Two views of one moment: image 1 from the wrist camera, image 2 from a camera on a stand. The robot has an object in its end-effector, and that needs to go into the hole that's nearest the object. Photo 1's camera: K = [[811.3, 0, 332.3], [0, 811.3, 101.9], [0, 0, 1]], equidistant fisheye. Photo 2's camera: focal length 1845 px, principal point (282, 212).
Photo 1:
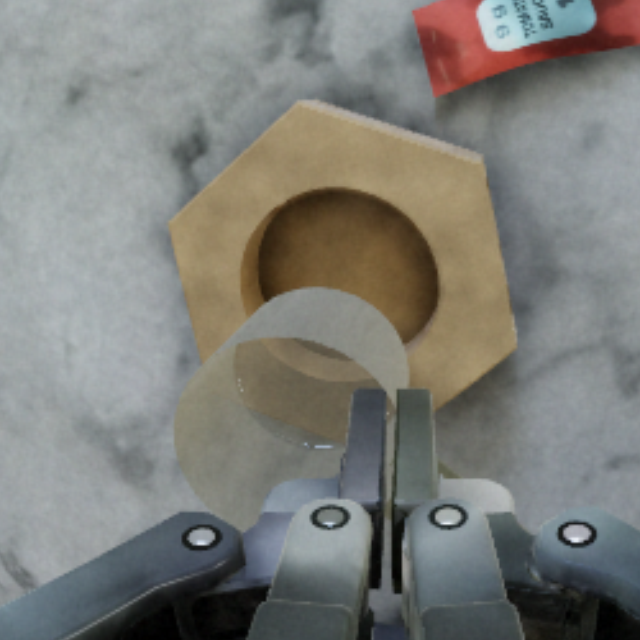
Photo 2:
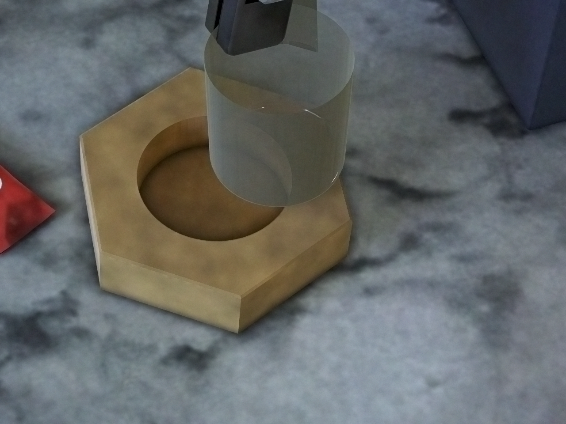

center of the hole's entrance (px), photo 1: (337, 287)
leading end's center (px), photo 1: (320, 369)
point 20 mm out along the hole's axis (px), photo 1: (320, 309)
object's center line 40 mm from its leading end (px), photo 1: (292, 431)
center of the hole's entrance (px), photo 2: (214, 176)
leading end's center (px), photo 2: (277, 156)
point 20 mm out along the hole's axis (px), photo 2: (216, 139)
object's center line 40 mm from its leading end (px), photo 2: (278, 73)
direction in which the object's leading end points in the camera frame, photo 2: [-0.01, 0.61, 0.79]
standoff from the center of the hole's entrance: 2.8 mm
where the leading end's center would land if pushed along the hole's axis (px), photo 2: (276, 161)
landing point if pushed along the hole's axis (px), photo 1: (323, 365)

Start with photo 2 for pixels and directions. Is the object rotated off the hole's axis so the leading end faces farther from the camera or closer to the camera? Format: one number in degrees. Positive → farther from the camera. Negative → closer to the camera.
-2

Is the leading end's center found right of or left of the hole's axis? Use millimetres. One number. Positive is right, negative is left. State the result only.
19.6

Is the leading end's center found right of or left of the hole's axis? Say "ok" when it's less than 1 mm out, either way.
right

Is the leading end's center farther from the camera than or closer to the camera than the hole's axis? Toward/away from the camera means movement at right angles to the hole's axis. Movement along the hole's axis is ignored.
farther

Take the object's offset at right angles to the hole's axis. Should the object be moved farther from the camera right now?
No

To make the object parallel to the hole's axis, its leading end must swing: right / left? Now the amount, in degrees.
left, 3°

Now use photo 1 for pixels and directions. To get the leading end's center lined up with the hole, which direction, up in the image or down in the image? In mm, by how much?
up, 20.9 mm
